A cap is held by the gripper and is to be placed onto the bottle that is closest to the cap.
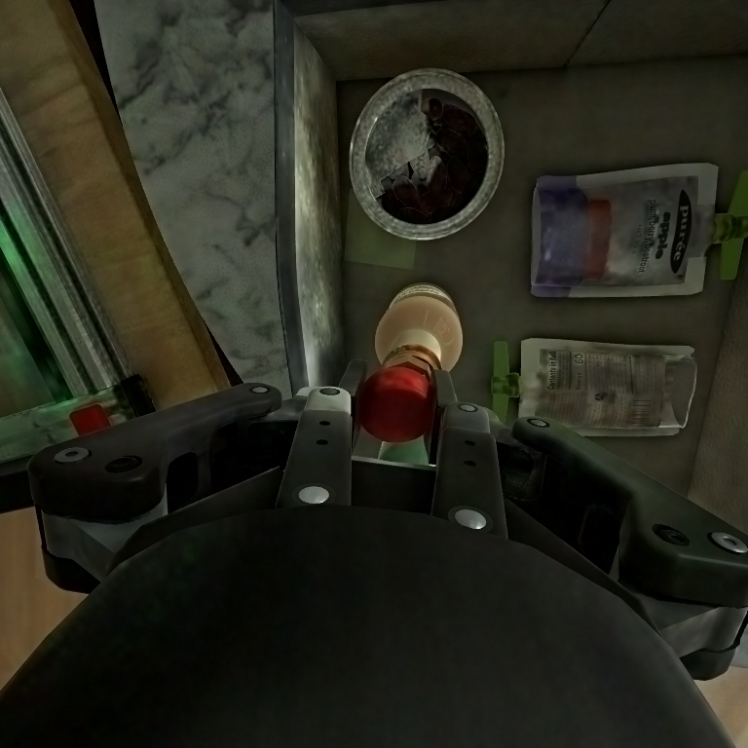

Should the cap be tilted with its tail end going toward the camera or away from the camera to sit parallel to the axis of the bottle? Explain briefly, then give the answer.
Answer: If it were straight, the cap would be seen about 21° from end-on
It's seen about 34° from end-on
Its tail end leans 34 - 21 = 13° away from the camera, so its leading end points toward the camera
Answer: Toward
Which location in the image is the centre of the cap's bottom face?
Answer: (396, 395)
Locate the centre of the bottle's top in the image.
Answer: (405, 388)
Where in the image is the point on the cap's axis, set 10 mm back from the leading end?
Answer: (394, 411)
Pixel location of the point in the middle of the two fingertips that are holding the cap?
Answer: (397, 390)
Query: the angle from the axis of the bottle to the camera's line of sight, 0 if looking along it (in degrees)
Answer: 19°
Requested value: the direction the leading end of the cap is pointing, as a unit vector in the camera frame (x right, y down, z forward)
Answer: [0.13, -0.51, 0.85]
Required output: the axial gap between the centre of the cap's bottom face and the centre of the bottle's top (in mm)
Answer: 9.8 mm
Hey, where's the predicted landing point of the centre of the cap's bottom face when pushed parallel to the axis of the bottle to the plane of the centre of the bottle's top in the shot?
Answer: (399, 386)
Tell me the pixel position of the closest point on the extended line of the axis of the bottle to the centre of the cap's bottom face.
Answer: (403, 397)
